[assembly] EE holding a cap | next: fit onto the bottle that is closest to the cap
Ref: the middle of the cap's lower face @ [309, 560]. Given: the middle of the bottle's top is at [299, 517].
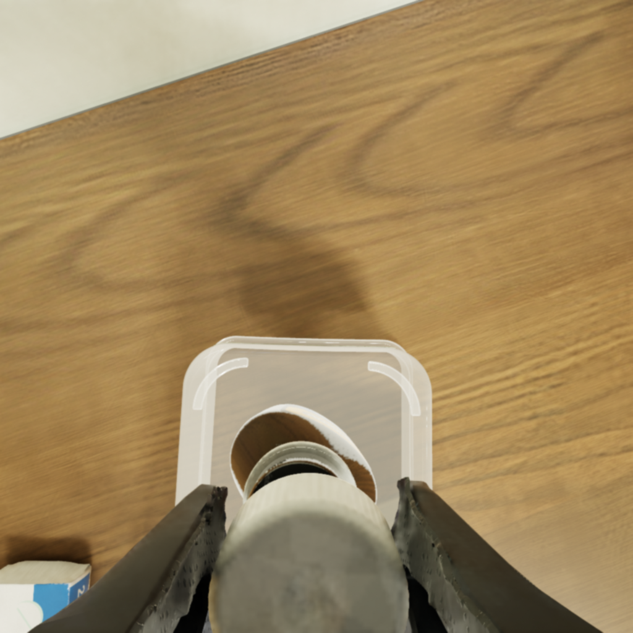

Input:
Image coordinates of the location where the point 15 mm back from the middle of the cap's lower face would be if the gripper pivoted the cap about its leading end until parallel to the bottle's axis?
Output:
[308, 596]

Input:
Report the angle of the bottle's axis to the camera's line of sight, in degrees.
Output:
14.8 deg

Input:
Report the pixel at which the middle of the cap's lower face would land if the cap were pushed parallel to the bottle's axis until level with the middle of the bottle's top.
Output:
[310, 517]

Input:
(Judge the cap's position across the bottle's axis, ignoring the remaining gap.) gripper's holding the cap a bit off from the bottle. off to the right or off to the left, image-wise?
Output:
to the right

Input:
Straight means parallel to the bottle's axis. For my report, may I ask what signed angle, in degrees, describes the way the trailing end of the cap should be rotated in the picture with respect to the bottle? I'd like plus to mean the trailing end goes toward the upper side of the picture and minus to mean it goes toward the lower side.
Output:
+4.1°

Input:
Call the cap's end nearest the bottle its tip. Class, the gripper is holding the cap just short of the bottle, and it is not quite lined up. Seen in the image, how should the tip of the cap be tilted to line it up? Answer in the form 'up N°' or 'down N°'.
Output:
down 4.1°

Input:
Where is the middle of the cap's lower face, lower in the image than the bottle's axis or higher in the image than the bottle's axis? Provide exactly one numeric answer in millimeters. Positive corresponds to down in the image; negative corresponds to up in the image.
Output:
+0.1

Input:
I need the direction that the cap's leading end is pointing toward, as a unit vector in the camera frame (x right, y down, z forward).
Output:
[-0.01, 0.05, 1.00]

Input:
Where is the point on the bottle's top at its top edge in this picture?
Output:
[299, 460]

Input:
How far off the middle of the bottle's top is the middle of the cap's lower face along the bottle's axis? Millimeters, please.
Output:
Unclear from nearly end-on: probably 23 to 36 mm. A side view would help.

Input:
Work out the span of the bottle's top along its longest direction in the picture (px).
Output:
114 px

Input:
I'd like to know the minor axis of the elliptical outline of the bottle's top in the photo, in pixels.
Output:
108 px
